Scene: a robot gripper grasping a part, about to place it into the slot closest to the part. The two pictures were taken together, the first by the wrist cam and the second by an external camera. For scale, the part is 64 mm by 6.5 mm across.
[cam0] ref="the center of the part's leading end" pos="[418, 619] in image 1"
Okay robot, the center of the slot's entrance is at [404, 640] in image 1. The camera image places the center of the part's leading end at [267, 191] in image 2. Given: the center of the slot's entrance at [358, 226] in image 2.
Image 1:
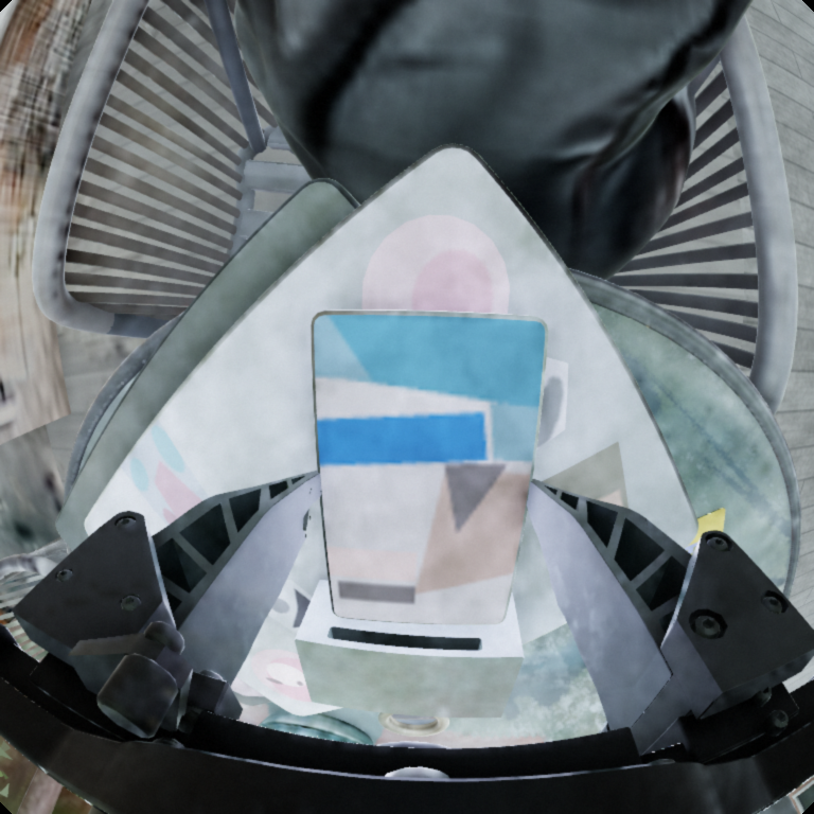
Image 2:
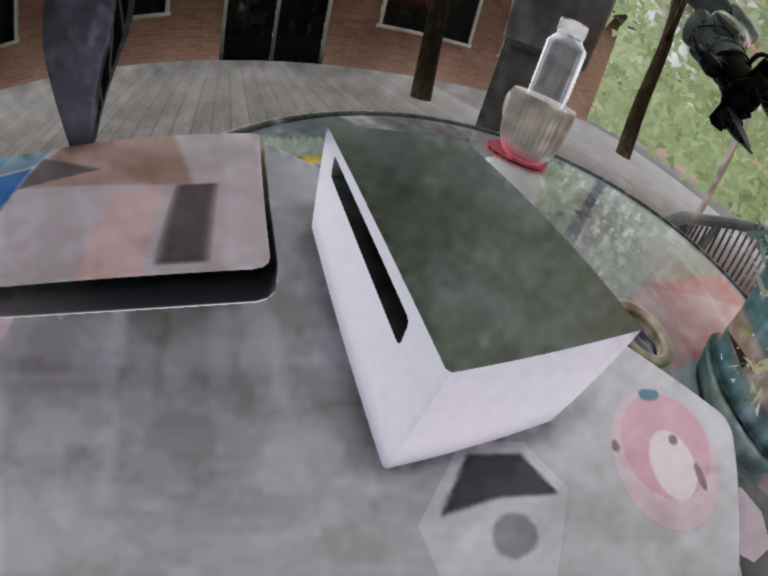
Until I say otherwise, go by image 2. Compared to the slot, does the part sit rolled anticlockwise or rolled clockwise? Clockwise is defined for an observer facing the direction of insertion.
anticlockwise

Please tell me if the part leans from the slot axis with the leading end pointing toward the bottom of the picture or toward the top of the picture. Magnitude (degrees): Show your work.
Leading end at [267, 191]
50 mm back along its center line: [61, 205]
If it were straight, that would be at [61, 202]
The difference has a component of 3.4 px toward the bottom of the picture
At about 4.42 px/mm, that's 3.4 / 4.42 = 0.8 mm
Its rear end leans asin(0.8 / 50) = 1° that way, so its leading end points toward the top of the picture
=> 1 deg up
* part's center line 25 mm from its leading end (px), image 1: [420, 569]
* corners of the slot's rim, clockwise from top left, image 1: [330, 626], [481, 638], [482, 650], [326, 637]
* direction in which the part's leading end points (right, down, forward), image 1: [-0.02, 0.96, 0.27]
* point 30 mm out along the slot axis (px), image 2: [227, 227]
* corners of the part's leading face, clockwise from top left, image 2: [263, 132], [280, 269], [279, 299], [262, 153]
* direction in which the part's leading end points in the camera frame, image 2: [0.93, -0.06, 0.36]
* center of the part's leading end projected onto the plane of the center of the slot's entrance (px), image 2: [357, 193]
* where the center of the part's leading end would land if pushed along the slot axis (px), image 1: [416, 652]

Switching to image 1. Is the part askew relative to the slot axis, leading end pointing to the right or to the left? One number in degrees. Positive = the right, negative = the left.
0

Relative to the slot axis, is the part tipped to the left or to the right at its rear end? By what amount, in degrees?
0 deg

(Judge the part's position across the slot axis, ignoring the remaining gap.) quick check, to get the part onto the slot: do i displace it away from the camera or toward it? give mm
away from the camera, 6.1 mm
